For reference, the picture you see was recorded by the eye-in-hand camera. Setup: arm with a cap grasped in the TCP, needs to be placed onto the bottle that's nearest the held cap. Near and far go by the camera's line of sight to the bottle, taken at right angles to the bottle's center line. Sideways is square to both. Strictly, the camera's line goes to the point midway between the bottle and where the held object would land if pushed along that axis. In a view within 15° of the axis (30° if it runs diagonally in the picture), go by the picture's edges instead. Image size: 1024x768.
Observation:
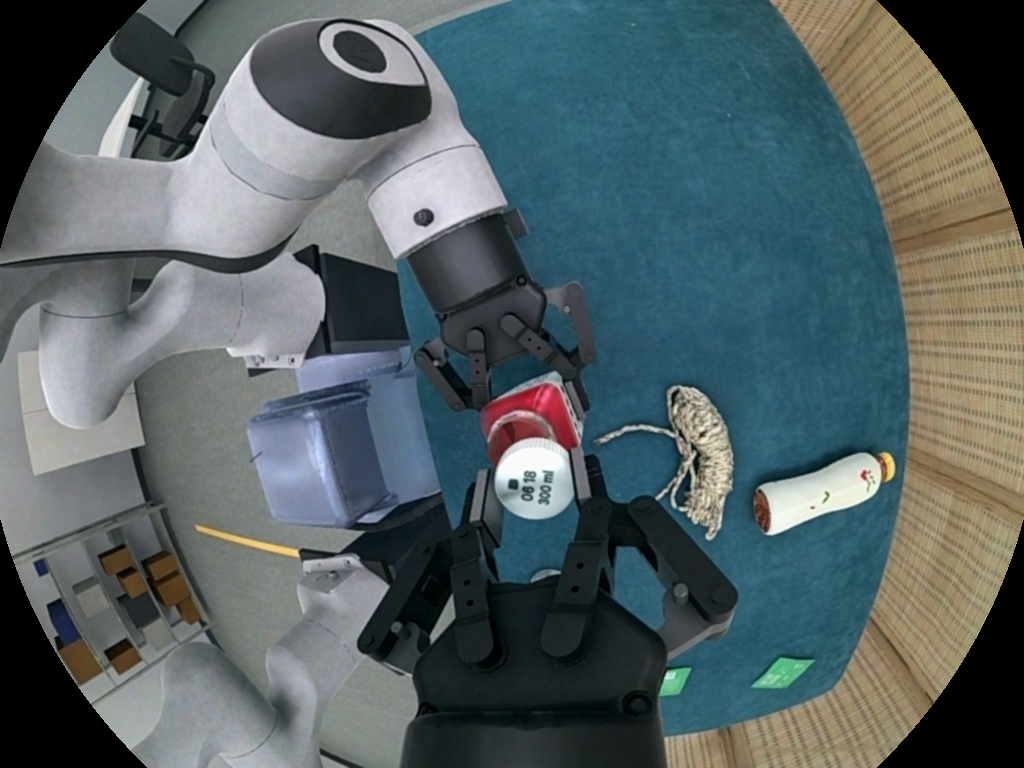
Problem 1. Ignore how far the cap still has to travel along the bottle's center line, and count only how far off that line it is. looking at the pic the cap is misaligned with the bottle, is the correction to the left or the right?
to the left
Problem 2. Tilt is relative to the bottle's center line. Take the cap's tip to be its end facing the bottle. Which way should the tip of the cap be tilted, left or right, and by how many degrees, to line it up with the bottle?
Right, 7 degrees
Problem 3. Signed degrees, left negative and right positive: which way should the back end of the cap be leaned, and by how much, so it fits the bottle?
-7°
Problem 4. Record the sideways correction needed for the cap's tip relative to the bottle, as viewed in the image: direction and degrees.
Right, 7°
